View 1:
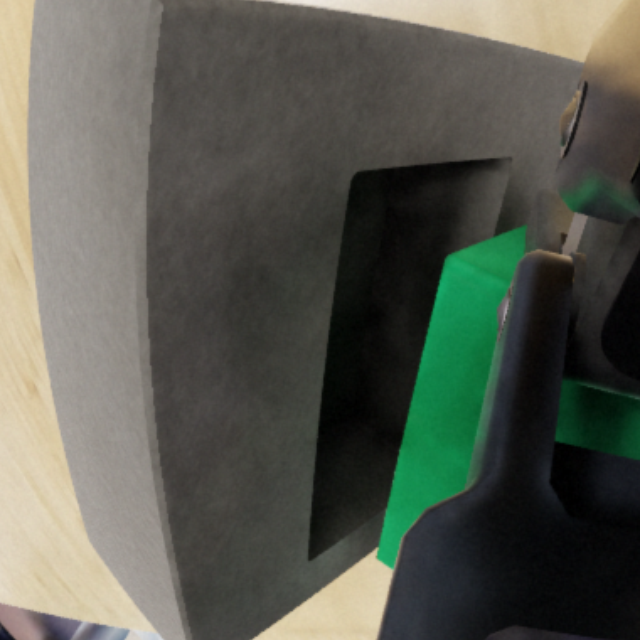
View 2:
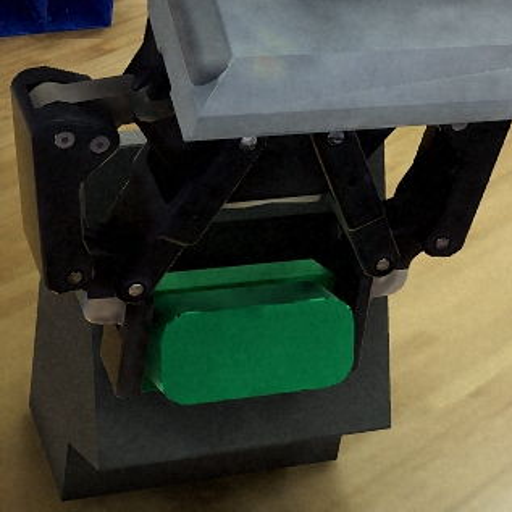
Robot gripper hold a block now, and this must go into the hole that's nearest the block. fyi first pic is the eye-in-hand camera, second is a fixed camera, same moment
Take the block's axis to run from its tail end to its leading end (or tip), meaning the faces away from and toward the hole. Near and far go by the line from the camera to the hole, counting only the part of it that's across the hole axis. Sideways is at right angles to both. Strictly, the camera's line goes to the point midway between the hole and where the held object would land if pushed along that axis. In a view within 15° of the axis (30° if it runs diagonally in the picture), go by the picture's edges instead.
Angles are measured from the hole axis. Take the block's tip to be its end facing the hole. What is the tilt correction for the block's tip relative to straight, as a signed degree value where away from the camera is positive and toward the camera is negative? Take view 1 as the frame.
+4°

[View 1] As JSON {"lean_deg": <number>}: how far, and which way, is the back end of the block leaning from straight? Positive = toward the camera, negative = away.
{"lean_deg": -4}

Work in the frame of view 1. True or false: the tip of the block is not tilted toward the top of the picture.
True

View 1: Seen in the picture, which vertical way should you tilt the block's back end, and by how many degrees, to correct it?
Down, 2°

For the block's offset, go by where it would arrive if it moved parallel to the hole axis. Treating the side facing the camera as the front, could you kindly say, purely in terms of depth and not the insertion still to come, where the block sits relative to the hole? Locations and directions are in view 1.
Behind it

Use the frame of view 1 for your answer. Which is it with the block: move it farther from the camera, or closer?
Move it closer to the camera, 13.7 mm.

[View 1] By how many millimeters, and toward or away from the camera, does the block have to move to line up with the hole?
13.7 mm toward the camera.
